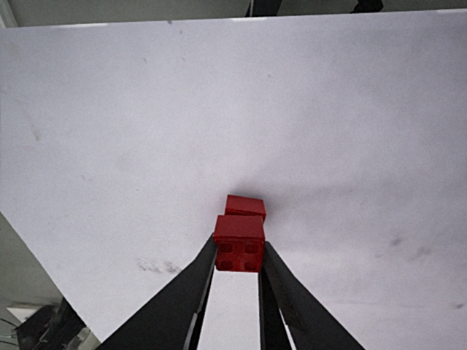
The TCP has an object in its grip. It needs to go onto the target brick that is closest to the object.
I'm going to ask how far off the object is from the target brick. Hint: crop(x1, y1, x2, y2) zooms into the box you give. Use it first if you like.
crop(220, 200, 320, 300)
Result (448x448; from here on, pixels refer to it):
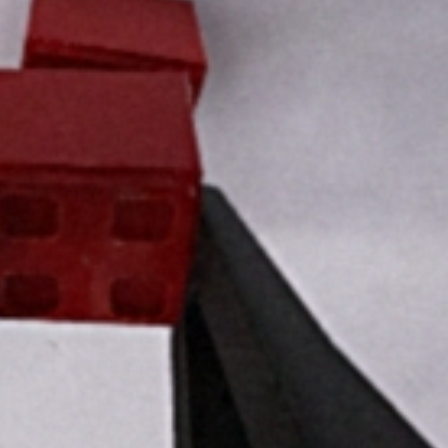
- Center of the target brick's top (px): x=101, y=129
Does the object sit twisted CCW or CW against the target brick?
It sits twisted 9° CCW.
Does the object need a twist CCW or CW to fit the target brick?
It needs a 9° twist CW.
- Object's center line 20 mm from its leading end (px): x=85, y=252
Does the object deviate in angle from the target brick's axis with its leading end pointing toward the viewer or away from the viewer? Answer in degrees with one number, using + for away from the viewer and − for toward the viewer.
0
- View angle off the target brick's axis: 43°
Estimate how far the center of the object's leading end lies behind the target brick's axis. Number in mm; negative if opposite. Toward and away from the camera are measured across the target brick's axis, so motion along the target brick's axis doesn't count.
0.0
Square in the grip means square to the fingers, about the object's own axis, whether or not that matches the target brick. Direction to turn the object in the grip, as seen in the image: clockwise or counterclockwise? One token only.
clockwise
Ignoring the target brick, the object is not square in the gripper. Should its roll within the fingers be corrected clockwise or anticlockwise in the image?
Clockwise
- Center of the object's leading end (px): x=87, y=144
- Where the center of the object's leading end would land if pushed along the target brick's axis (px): x=87, y=129
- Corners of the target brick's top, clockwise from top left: x=30, y=49, x=202, y=76, x=165, y=201, x=9, y=178
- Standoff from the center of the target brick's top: 3.4 mm
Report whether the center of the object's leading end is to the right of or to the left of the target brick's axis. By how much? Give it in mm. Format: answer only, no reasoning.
Left, 2.4 mm
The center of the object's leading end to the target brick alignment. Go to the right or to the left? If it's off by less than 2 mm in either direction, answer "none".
Right
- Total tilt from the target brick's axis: 0°
